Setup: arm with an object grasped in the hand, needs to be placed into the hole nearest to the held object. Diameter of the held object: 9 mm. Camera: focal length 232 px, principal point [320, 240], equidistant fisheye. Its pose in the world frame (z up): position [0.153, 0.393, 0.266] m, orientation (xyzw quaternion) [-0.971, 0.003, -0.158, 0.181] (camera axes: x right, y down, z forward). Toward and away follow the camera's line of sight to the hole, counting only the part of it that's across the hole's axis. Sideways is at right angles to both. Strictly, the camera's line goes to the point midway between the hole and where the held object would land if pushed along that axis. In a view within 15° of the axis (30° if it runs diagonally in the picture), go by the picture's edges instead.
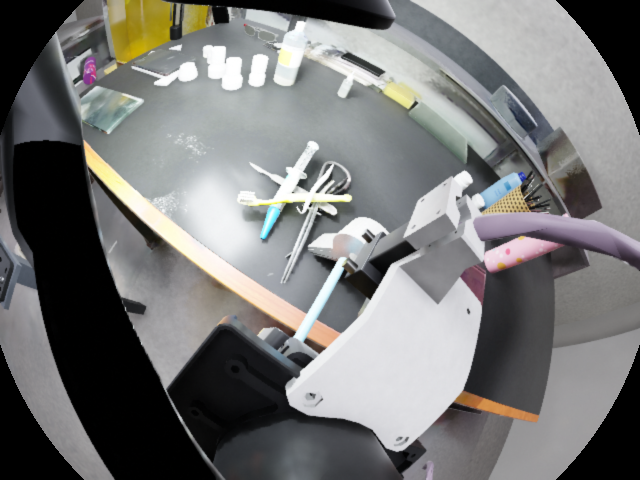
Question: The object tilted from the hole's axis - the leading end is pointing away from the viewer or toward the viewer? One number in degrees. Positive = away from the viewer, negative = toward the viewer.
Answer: 16
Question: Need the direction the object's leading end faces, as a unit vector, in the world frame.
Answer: [0.58, 0.76, -0.29]
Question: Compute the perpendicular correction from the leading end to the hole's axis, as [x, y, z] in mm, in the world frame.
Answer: [4.0, -4.9, 4.5]
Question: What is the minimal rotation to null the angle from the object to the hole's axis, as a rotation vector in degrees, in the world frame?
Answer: [11, -13, -12]
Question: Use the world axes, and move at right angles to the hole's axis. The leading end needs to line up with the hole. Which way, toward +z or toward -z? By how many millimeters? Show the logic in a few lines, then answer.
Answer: Move toward the bottom of the picture ≈ 6.7 mm, along [0.64, -0.77, 0.08]
Move away from the viewer ≈ -4.0 mm, along [0.05, -0.06, -1.00]
z: 6.7 × 0.08 + -4.0 × -1.0 = 4.5 mm
=> +z, 4.5 mm
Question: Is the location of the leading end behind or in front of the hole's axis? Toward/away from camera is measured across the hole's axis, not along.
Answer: Behind
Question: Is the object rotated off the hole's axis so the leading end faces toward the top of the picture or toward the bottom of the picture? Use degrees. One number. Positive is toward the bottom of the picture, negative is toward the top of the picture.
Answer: -14
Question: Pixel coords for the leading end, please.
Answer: [343, 259]
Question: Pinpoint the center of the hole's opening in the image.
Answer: [354, 258]
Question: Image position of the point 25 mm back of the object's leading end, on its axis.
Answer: [334, 277]
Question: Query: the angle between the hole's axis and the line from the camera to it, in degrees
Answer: 59 degrees
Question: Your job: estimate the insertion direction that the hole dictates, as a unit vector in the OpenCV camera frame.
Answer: [0.69, -0.56, 0.46]
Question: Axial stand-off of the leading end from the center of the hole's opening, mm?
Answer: 7.3 mm
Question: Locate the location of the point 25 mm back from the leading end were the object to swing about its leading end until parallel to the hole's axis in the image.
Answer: [326, 275]
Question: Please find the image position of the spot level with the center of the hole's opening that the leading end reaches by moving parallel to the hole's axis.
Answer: [348, 255]
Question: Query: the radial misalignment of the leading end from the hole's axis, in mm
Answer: 7.8 mm
